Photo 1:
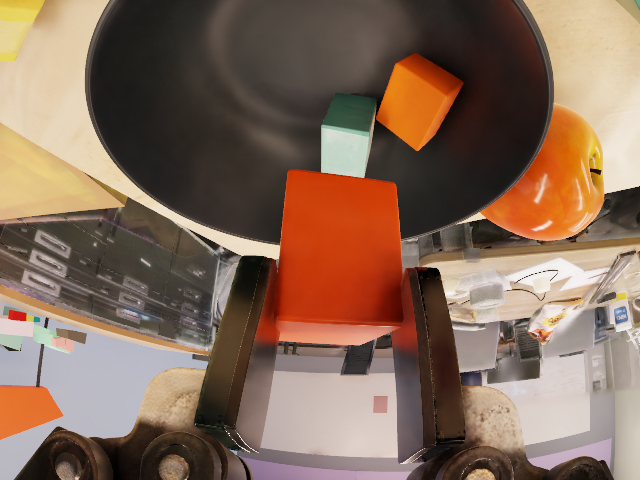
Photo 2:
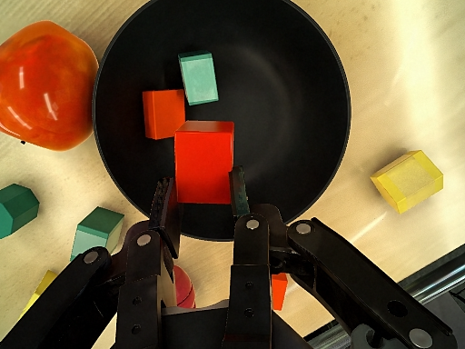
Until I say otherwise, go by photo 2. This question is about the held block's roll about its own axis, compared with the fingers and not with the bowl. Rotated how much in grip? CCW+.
-10°
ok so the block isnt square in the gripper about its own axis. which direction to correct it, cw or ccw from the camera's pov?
ccw
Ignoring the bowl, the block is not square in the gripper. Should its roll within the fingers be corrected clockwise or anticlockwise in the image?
Anticlockwise
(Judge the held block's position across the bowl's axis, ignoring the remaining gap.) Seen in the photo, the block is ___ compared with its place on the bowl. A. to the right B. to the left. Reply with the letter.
B
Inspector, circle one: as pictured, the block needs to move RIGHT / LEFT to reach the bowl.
Right
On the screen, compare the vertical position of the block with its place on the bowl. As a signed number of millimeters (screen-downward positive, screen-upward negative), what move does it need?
-11 mm
